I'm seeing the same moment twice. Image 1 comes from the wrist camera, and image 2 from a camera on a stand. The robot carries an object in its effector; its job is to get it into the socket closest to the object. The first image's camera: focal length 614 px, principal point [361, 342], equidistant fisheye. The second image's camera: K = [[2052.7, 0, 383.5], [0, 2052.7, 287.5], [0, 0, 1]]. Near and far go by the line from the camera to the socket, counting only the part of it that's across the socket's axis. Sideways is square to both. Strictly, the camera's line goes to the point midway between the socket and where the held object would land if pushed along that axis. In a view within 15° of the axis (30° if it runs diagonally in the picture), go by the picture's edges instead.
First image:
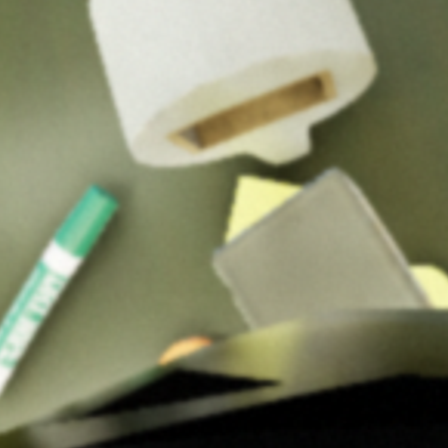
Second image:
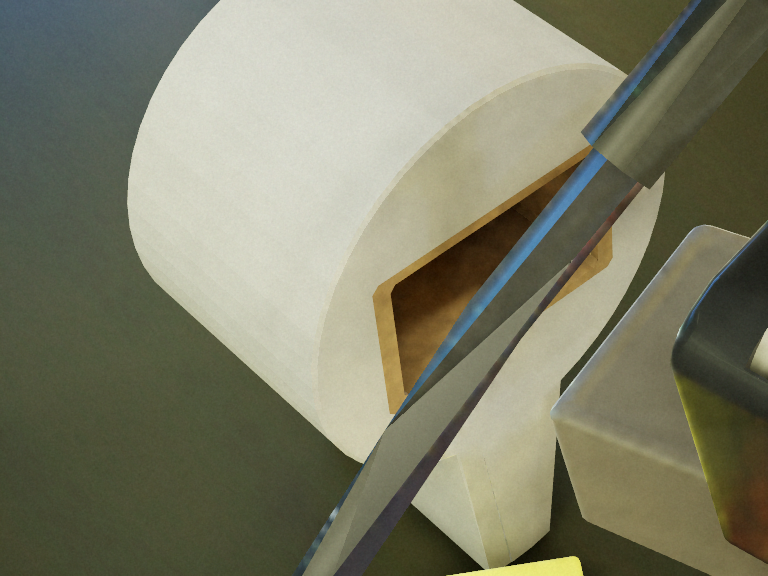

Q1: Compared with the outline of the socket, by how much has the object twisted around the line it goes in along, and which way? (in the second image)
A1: Anticlockwise, 6°.
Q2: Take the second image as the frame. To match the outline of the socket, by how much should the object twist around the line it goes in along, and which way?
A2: Clockwise, 6°.
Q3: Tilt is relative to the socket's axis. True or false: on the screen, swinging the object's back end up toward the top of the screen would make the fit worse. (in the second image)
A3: True
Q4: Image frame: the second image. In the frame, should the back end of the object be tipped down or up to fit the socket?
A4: down
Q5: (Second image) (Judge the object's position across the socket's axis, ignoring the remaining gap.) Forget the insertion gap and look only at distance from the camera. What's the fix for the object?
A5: Move it away from the camera.
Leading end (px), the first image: [284, 217]
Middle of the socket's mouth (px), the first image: [255, 114]
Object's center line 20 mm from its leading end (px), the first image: [318, 271]
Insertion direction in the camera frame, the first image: [-0.34, -0.94, -0.10]
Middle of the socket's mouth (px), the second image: [499, 275]
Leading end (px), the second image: [636, 368]
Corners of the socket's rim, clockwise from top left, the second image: [389, 288], [594, 151], [598, 264], [405, 399]
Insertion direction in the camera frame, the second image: [-0.63, -0.52, 0.58]
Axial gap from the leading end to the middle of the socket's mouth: 3.6 cm
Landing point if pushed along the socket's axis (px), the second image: [490, 256]
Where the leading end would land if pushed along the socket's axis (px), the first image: [246, 111]
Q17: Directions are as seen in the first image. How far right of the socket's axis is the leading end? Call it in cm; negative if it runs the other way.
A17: -0.2
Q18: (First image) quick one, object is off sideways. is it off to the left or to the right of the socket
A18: to the left
